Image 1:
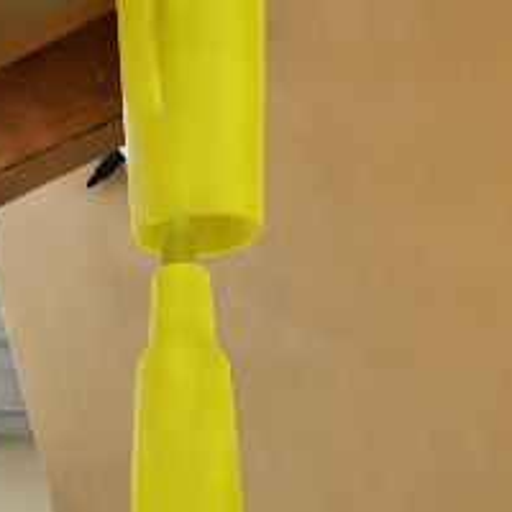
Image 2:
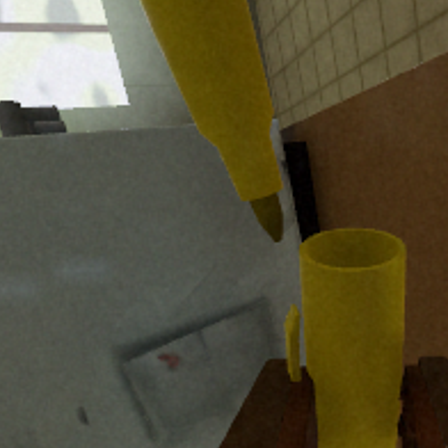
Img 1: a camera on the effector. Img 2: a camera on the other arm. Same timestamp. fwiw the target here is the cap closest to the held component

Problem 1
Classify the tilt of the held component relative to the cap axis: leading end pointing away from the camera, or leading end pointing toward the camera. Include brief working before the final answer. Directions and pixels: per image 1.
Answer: If it were straight, the held component would be seen about 71° from end-on
It's seen about 58° from end-on
Its tail end leans 71 - 58 = 13° toward the camera, so its leading end points away from the camera
=> away
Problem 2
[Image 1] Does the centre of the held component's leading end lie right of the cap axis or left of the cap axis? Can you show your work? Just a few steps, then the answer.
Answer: Leading end at (178, 211), cap at (196, 236)
Gap along the axis ≈ 0.7 mm
Pushed straight in, it lands at (178, 202)
Its miss has a component of 17.0 px left
Scale that way ≈ 10.53 px/mm
Offset = 17.0 / 10.53 = 1.6 mm
=> left
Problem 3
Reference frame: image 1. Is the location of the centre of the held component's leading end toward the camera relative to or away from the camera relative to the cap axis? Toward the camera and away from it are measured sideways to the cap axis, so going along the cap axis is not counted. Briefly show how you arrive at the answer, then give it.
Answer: Image 1: leading end at (178, 211), cap at (196, 236)
Image 2: leading end at (278, 240), cap at (352, 247)
Let g be the gap along the axis, d the offset away from image 1's camera, and s the offset to the right in image 1
s ≈ -1.6 mm
In image 1 it looks -2.0 mm out along the axis: 0.96 g + 0.3 d = -2.0
In image 2 it looks -9.1 mm across the axis (right is positive): 0.96 d + 0.26 s = -9.1
Solving: g = 0.7 mm, d = -9.0 mm
=> toward
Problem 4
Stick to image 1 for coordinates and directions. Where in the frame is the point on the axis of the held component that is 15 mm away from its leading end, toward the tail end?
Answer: (183, 380)
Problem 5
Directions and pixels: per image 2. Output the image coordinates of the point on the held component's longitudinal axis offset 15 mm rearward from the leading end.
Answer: (233, 112)
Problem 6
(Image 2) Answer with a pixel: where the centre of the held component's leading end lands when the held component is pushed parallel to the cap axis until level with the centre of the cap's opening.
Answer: (279, 246)
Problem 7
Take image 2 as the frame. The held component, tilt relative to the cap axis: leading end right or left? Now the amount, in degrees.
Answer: right, 13 degrees
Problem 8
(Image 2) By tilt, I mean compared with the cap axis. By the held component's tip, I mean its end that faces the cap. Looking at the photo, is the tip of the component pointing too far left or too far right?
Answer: It's pointing too far right.
